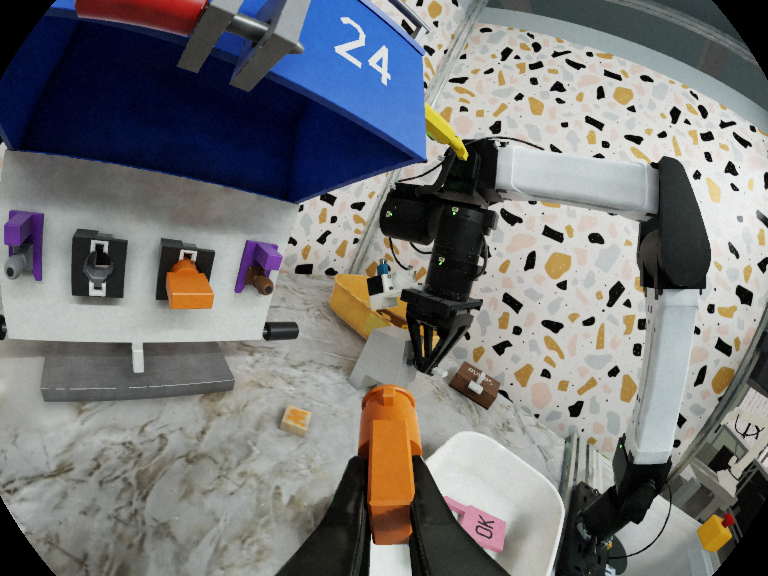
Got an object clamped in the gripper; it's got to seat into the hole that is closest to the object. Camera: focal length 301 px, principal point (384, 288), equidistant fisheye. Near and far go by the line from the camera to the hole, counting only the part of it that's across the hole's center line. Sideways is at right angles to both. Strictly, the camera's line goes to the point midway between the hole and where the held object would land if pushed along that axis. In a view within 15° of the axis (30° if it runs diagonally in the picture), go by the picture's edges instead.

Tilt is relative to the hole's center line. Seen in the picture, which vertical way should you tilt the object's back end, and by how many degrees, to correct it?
Up, 2.6°

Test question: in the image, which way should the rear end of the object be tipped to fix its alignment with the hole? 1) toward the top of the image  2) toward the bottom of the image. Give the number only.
1
